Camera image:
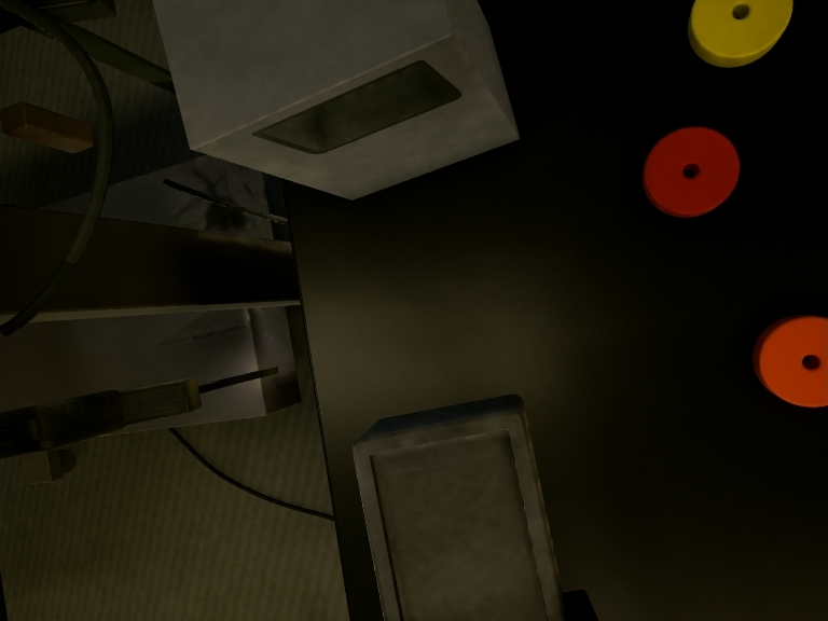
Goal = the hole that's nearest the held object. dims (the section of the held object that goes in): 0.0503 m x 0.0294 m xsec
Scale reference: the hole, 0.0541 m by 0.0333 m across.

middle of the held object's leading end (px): (440, 413)
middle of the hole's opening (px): (361, 114)
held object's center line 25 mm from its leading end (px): (457, 496)
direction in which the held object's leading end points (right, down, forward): [-0.20, -0.98, 0.01]
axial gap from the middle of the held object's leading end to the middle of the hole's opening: 96.2 mm
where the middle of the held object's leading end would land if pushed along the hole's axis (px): (358, 103)
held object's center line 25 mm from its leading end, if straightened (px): (462, 496)
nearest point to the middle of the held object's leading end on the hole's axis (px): (440, 409)
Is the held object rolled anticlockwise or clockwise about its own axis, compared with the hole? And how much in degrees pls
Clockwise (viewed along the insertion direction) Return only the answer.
clockwise, 14°
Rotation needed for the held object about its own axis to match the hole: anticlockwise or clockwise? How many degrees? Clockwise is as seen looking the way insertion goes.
anticlockwise, 14°
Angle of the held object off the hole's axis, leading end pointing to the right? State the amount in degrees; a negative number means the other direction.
3
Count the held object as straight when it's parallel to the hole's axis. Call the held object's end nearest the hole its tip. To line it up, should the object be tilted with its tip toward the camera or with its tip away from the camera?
Tilt it 2° with its tip away from the camera.
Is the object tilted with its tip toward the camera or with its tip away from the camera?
It's tilted 2° with its tip toward the camera.
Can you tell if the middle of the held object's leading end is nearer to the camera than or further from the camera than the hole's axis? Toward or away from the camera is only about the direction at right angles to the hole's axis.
nearer
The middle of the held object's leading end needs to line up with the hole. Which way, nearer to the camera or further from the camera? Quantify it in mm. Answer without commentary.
further, 8.7 mm
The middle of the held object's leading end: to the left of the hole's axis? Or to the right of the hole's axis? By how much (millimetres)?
left, 0.1 mm
